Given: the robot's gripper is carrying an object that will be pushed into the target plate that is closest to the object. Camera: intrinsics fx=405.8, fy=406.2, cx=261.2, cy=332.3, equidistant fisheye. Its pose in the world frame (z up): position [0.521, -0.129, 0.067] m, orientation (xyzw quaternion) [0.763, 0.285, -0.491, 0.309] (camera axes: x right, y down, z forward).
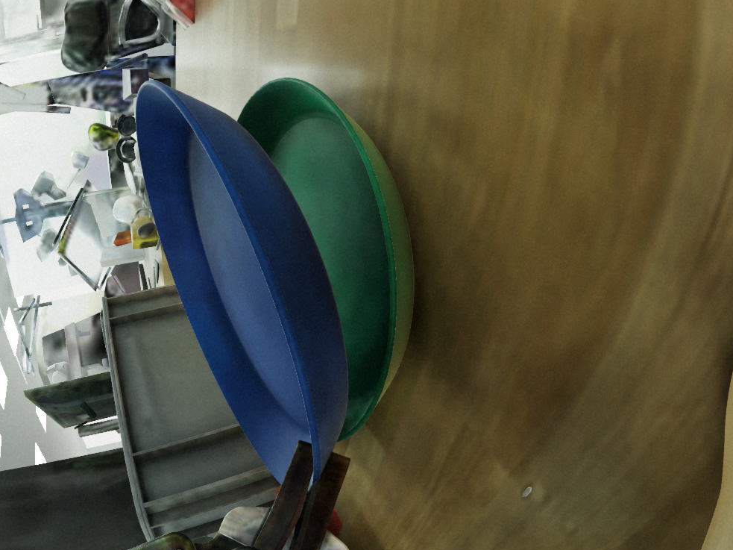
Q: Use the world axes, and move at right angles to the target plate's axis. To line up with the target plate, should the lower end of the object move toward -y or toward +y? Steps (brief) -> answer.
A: Move toward the bottom of the picture ≈ -6.2 mm, along [0.69, -0.72, 0.00]
Move away from the viewer ≈ 20.8 mm, along [-0.72, -0.69, 0.00]
y: -6.2 × -0.72 + 20.8 × -0.69 = -9.9 mm
Final answer: -y
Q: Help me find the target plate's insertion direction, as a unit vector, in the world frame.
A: [0.00, 0.00, -1.00]
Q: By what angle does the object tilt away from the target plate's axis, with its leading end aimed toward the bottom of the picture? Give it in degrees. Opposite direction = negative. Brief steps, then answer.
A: Leading end at [252, 281]
20 mm back along its center line: [211, 297]
If it were straight, that would be at [209, 288]
The difference has a component of 9.3 px toward the bottom of the picture
At about 2.31 px/mm, that's 9.3 / 2.31 = 4.0 mm
Its tail end leans asin(4.0 / 20) = 12° that way, so its leading end points toward the top of the picture
Final answer: -12
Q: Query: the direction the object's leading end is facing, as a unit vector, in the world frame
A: [-0.11, 0.18, -0.98]
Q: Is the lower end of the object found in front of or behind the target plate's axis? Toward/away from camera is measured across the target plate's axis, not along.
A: in front
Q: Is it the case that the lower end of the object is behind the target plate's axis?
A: no
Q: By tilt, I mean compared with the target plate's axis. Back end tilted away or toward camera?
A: away
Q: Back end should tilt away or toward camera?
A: toward
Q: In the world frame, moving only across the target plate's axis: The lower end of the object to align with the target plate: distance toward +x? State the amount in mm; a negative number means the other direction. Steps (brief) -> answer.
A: Move toward the bottom of the picture ≈ -6.2 mm, along [0.69, -0.72, 0.00]
Move away from the viewer ≈ 20.8 mm, along [-0.72, -0.69, 0.00]
x: -6.2 × 0.69 + 20.8 × -0.72 = -19.3 mm
Final answer: -19.3
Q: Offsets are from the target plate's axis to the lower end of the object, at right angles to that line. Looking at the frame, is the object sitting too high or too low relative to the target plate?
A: Too low
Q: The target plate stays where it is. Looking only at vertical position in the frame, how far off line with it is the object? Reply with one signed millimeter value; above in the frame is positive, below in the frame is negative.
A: -6.2 mm
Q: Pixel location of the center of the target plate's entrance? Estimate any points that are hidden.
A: [275, 264]
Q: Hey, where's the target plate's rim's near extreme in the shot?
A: [386, 246]
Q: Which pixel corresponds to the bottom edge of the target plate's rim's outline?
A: [299, 431]
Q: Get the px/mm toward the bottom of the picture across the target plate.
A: 2.0
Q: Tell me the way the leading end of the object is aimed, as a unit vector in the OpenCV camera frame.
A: [0.89, -0.38, 0.25]
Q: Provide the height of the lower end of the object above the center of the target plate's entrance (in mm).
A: 21.0 mm
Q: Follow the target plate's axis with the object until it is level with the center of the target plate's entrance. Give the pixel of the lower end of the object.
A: [294, 275]
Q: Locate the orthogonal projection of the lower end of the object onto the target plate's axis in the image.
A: [236, 270]
